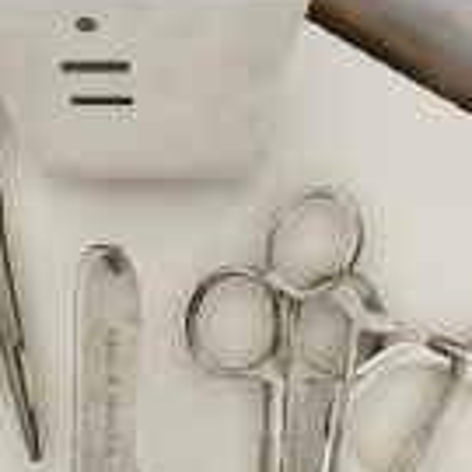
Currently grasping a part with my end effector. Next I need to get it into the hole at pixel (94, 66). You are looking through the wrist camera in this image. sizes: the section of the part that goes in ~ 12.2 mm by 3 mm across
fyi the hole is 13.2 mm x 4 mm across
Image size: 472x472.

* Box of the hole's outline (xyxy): [57, 60, 130, 72]
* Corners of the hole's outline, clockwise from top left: (57, 60), (129, 61), (130, 72), (60, 72)
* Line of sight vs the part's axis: 71°
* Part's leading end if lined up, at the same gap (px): (88, 249)
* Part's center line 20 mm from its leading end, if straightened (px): (106, 356)
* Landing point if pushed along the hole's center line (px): (115, 60)

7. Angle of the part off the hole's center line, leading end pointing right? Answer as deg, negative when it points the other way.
-1

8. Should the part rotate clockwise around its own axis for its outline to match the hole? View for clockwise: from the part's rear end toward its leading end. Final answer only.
No

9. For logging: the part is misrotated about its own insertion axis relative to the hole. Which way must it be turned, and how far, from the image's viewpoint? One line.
counterclockwise 18 degrees

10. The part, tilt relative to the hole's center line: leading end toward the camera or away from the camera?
Away

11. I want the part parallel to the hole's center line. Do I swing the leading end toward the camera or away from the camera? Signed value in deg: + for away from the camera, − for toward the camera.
-4

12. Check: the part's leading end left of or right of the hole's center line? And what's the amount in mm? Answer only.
4 mm right

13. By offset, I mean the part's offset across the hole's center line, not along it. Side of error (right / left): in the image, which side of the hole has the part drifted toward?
Right
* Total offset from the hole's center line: 5 mm
